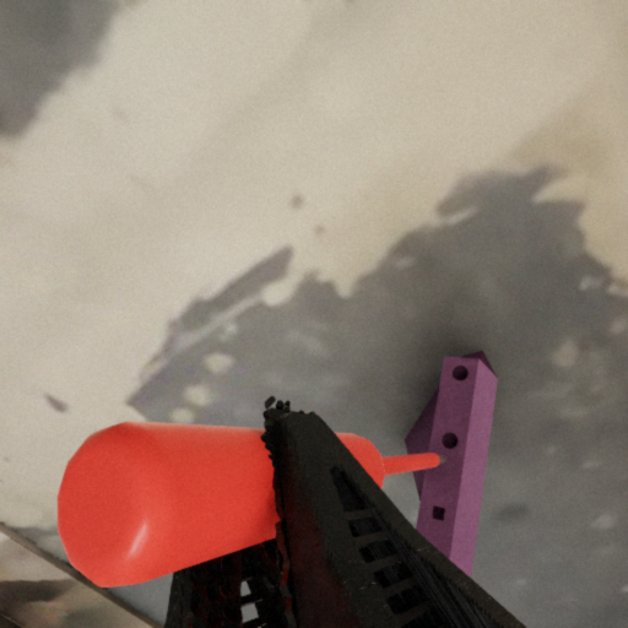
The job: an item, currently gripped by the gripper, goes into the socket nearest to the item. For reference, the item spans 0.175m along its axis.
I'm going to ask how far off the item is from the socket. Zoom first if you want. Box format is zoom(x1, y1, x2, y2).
zoom(380, 390, 510, 520)
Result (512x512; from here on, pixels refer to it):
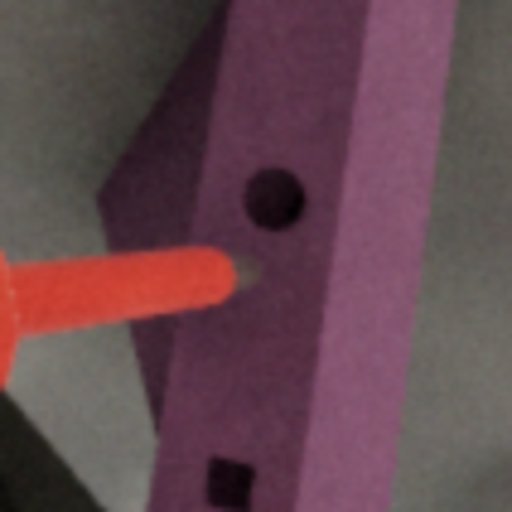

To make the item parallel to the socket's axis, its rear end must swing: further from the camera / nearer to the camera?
Further

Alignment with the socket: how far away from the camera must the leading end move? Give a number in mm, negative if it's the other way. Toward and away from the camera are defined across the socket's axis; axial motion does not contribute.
3

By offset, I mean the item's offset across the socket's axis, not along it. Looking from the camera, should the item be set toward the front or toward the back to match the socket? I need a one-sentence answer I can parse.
It should be set toward the back.
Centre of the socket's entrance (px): [273, 199]
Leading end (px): [247, 270]
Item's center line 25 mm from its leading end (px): [173, 280]
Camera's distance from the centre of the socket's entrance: 24.7 cm
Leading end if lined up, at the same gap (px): [255, 190]
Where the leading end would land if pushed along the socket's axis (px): [265, 277]
